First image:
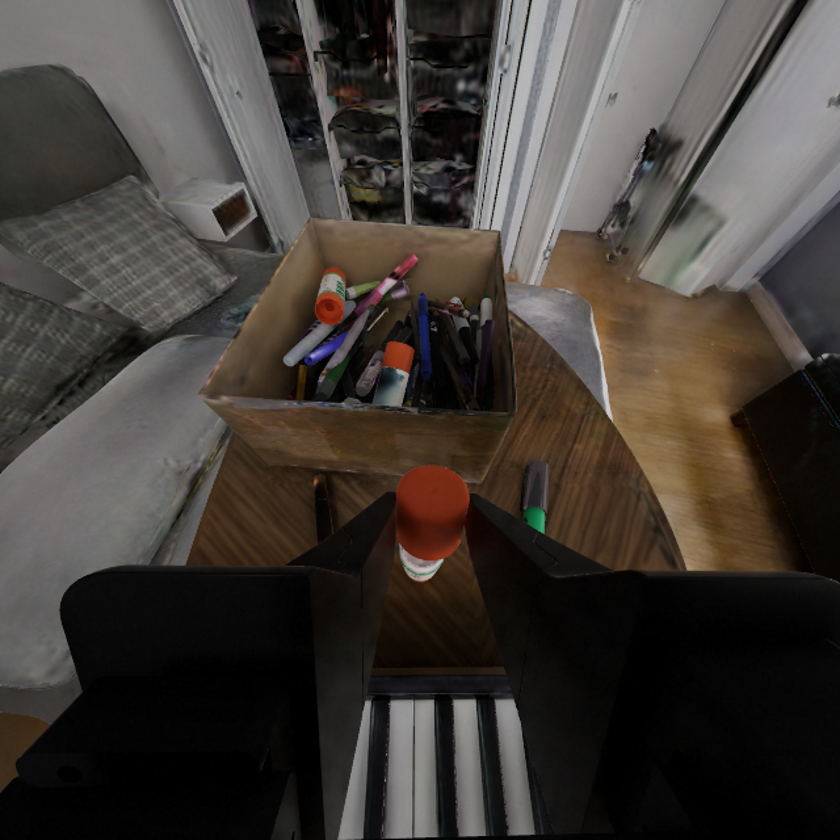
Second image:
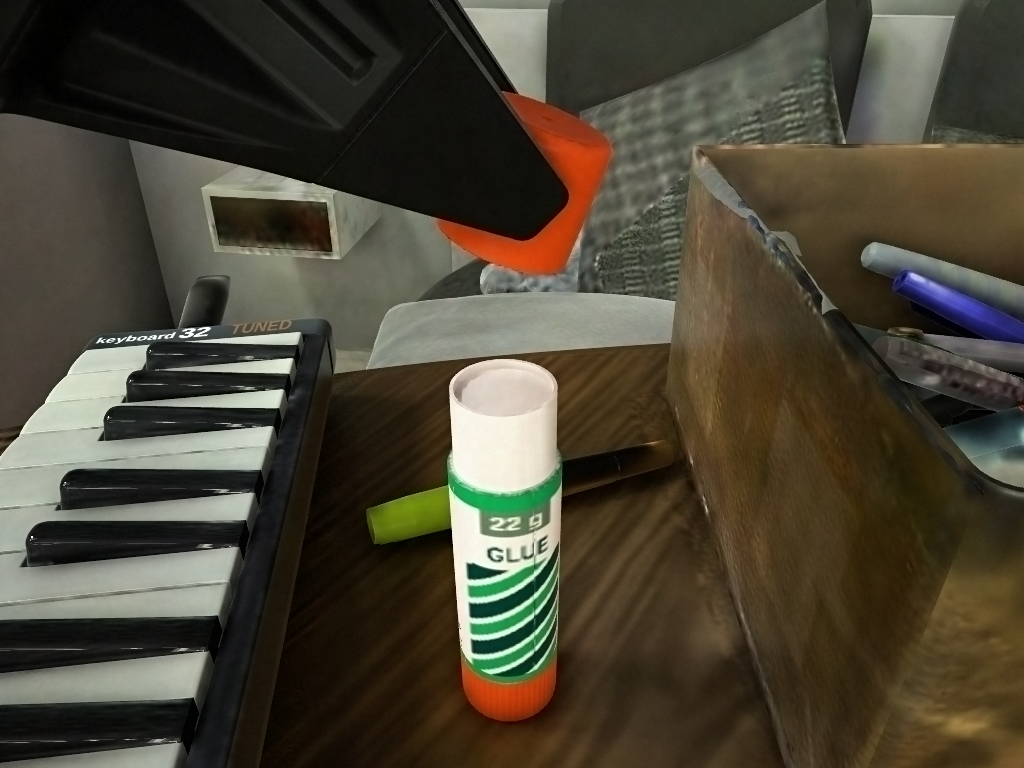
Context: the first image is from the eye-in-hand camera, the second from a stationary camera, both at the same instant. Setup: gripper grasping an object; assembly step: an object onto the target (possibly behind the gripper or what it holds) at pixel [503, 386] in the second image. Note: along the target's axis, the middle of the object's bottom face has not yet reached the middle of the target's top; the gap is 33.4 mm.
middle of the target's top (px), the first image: (422, 542)
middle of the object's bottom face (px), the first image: (429, 528)
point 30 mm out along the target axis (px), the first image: (424, 530)
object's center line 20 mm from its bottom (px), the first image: (432, 496)
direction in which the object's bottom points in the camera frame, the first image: [-0.04, 0.80, 0.60]
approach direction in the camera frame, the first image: [-0.01, 0.53, 0.85]
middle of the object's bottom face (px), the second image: (501, 239)
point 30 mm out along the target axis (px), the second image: (500, 252)
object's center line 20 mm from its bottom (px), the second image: (540, 136)
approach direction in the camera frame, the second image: [0.01, 0.85, 0.53]
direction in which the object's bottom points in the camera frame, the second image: [-0.35, 0.80, 0.49]
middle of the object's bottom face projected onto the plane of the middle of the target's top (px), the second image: (504, 390)
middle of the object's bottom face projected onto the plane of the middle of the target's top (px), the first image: (426, 542)

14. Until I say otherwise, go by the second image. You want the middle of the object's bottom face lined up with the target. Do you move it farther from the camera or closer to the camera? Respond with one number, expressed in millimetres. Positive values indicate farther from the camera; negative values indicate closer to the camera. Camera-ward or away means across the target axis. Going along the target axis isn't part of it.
2

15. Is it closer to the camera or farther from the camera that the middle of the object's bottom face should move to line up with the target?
farther

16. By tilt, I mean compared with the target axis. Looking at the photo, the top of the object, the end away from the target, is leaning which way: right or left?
right

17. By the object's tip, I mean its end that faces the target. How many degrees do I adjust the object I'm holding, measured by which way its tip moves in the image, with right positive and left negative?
21°
